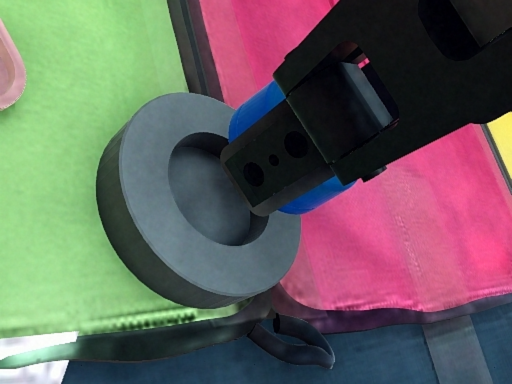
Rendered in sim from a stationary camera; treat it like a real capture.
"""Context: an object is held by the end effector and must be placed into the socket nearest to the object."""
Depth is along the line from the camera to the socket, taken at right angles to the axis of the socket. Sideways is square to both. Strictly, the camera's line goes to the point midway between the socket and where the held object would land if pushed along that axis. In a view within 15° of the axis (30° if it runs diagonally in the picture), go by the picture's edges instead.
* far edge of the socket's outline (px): (255, 164)
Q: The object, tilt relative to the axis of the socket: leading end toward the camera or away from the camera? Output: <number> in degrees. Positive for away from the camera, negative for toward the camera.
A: 0
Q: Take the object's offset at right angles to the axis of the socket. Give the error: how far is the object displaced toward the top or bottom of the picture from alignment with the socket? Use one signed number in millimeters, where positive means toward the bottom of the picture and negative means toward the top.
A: +2.2 mm
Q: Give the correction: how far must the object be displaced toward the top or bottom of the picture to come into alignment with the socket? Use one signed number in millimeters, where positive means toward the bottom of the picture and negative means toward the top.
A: -2.2 mm
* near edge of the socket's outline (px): (182, 214)
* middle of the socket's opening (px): (222, 187)
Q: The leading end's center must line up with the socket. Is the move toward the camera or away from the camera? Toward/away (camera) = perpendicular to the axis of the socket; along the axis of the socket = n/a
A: toward
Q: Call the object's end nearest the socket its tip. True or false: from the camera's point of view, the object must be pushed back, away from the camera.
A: False
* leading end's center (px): (277, 157)
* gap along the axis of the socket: 24.2 mm
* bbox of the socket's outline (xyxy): [168, 132, 269, 246]
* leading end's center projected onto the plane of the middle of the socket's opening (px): (232, 188)
